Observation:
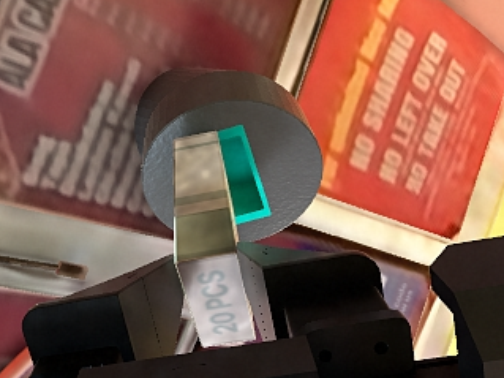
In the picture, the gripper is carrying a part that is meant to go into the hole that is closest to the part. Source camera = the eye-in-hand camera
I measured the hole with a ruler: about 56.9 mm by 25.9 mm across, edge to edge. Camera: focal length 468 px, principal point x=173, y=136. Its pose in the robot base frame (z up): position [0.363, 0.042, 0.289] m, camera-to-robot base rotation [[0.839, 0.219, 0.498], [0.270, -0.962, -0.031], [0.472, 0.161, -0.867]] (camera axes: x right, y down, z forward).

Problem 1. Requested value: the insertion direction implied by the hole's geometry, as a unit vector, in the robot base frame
[0.30, 0.49, -0.82]
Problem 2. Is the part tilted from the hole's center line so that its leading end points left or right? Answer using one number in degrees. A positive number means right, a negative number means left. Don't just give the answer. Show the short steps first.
Leading end at x=204, y=175
50 mm back along its center line: x=211, y=240
If it were straight, that would be at x=210, y=240
The difference has a component of 0.5 px right
At about 2.16 px/mm, that's 0.5 / 2.16 = 0.2 mm
Its back end leans asin(0.2 / 50) = 0° that way
So: 0
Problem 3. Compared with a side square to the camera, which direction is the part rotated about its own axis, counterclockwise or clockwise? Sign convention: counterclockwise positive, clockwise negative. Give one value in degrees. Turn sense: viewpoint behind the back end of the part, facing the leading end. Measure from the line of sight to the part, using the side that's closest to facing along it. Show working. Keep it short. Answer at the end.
Across its leading end, its midline runs from x=183, y=179 to x=225, y=171
Square to the camera, that would run from x=183, y=177 to x=225, y=173
So it's rolled about 6° counterclockwise
So: 6
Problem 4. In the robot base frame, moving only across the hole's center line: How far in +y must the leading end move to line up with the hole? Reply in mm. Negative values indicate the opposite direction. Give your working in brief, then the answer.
Move right ≈ 15.0 mm, along [0.76, 0.40, 0.52]
Move away from the camera ≈ 14.1 mm, along [0.58, -0.78, -0.25]
y: 15.0 × 0.4 + 14.1 × -0.78 = -5.0 mm
So: -5.0
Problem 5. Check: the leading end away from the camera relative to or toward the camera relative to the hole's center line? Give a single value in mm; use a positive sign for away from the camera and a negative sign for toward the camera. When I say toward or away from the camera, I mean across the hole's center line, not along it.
-14.1
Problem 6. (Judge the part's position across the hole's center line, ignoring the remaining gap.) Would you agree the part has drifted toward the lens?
Yes
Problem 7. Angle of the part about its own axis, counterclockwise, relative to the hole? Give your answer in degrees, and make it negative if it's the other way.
-7
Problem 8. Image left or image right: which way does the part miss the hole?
Image left
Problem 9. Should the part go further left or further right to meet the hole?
right
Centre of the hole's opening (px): x=231, y=179
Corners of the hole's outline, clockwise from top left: x=195, y=147, x=240, y=134, x=264, y=209, x=224, y=219
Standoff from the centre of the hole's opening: 10.9 mm
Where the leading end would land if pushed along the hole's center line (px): x=203, y=163
